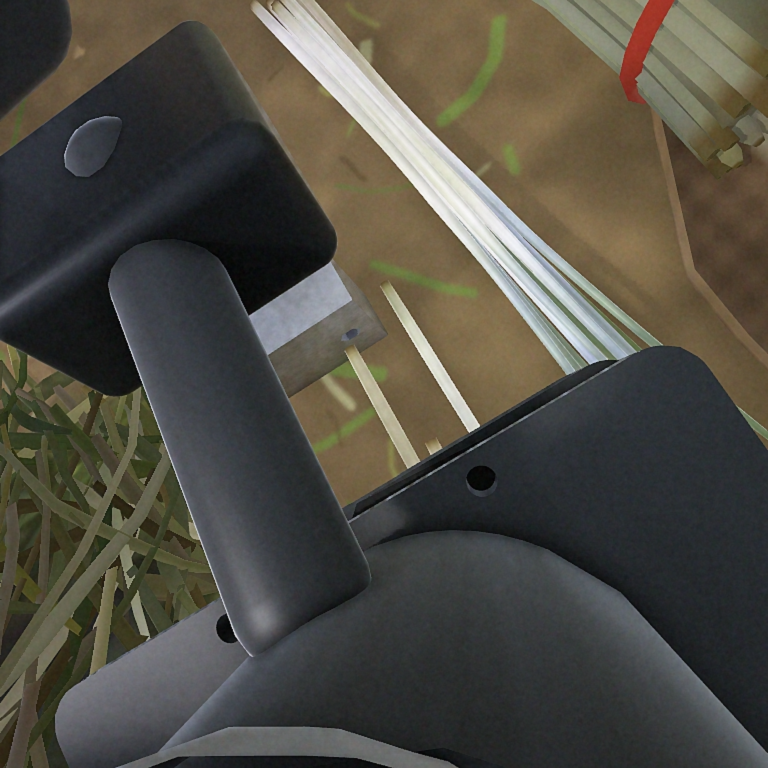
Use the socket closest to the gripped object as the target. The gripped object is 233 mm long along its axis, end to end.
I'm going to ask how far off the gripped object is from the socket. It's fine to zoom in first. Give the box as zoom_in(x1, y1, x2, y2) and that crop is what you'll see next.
zoom_in(300, 300, 410, 410)
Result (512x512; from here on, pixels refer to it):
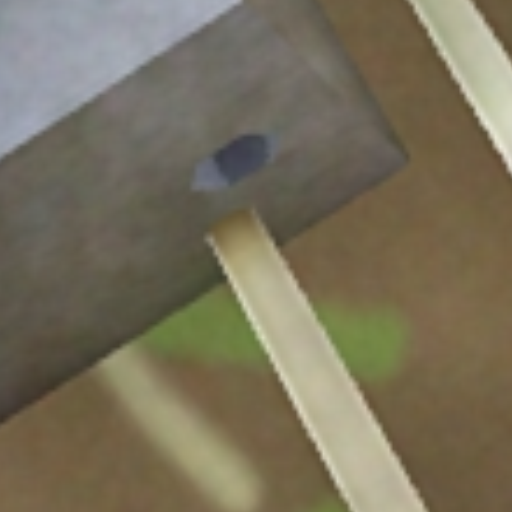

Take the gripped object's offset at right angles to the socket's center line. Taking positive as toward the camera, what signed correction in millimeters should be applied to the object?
+4.4 mm

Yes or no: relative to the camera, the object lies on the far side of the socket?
Yes

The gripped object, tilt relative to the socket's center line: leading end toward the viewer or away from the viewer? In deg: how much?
Toward, 1°
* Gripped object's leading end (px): (229, 222)
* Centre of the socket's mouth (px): (236, 161)
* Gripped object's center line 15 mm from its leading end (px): (324, 388)
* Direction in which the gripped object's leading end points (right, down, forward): [-0.49, -0.84, 0.24]
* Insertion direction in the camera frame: [-0.48, -0.84, 0.25]
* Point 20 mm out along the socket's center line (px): (364, 387)
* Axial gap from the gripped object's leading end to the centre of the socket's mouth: 2.3 mm
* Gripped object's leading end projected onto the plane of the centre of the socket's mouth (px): (215, 197)
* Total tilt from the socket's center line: 1°
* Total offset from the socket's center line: 5.2 mm
